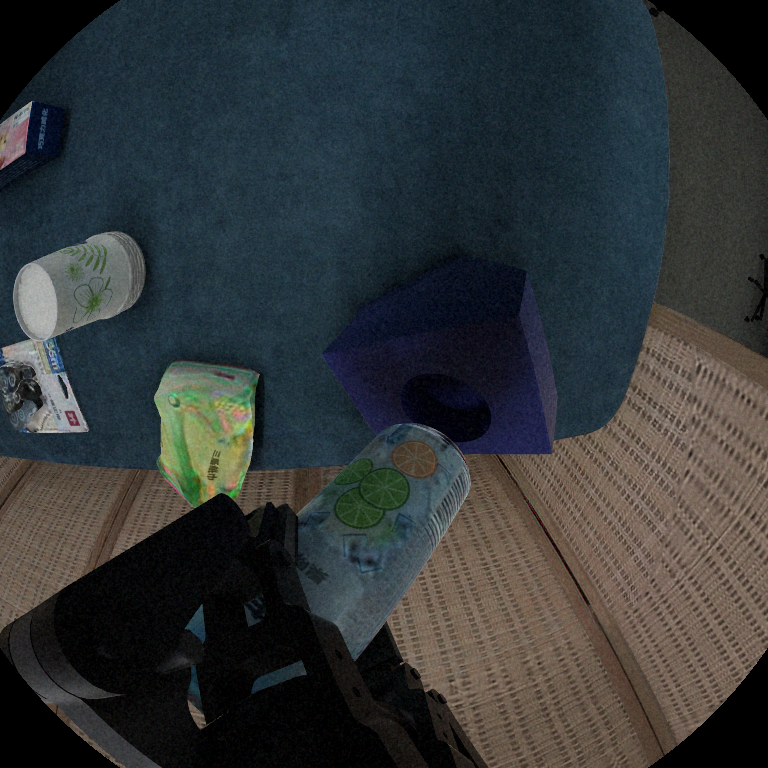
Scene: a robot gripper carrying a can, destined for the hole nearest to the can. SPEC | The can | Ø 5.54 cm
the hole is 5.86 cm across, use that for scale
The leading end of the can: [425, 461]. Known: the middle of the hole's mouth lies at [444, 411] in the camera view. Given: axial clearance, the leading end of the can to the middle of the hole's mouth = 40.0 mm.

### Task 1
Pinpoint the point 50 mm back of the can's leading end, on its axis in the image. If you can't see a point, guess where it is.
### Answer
[371, 530]
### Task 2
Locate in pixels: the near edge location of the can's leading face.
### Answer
[441, 431]
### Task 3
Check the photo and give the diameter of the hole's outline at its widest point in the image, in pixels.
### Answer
96 px
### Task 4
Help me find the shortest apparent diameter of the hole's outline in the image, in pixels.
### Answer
62 px
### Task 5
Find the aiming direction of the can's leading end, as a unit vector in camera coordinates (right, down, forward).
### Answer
[0.55, -0.46, 0.70]
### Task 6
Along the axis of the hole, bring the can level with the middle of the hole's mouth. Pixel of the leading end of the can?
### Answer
[449, 408]
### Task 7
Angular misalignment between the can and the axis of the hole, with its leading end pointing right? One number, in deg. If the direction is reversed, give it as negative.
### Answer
10
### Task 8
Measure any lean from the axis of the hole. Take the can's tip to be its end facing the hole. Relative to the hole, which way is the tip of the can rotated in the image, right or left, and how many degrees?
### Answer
Right, 10 degrees
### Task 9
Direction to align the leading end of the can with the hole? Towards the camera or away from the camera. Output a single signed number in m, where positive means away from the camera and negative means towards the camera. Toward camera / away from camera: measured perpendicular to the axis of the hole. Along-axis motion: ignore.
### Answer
0.0039
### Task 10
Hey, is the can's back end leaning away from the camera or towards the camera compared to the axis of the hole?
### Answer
Towards
